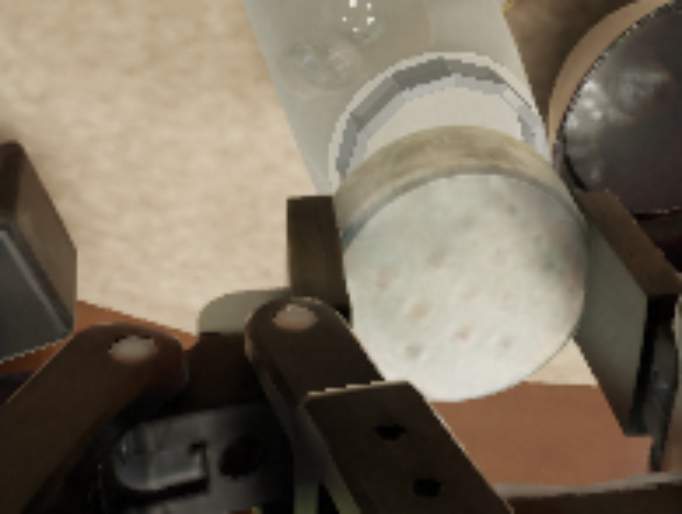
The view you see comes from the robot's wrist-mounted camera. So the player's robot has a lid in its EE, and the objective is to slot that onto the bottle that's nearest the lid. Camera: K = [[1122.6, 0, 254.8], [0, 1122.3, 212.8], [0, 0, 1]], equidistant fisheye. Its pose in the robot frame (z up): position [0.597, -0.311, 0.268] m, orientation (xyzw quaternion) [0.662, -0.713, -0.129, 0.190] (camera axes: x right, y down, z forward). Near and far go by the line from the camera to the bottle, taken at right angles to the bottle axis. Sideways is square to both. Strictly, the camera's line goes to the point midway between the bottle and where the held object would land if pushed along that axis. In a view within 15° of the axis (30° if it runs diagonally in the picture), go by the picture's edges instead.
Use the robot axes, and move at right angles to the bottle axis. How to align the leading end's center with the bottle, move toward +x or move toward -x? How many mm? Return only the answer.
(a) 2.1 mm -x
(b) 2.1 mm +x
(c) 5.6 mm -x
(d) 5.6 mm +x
d
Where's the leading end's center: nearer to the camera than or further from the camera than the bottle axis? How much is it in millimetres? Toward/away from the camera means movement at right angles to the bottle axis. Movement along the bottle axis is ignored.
3.2 mm further
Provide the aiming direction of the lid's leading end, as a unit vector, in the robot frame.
[0.04, -0.08, -1.00]
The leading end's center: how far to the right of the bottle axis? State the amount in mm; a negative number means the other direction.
-5.9
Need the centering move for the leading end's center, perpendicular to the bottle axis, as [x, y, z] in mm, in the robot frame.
[5.6, -3.6, 0.0]
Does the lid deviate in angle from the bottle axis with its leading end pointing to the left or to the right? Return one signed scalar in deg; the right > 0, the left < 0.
5
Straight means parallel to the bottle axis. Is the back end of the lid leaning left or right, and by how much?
Left, 5°
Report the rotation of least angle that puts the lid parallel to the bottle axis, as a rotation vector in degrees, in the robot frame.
[5, 2, 0]
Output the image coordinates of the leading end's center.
(445,240)
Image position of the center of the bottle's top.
(451,177)
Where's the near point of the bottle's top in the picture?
(401,91)
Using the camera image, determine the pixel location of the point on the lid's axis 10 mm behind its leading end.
(457,273)
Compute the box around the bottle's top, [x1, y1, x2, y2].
[346, 76, 550, 271]
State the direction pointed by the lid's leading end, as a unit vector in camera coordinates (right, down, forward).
[-0.02, -0.48, 0.88]
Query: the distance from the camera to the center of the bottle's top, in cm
18.5 cm
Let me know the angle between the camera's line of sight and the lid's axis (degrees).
32
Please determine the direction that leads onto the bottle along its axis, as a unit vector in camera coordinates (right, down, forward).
[-0.10, -0.44, 0.89]
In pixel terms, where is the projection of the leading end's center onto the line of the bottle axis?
(469,206)
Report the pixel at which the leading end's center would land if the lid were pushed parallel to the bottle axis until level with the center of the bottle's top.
(429,210)
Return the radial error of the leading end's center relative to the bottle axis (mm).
6.7
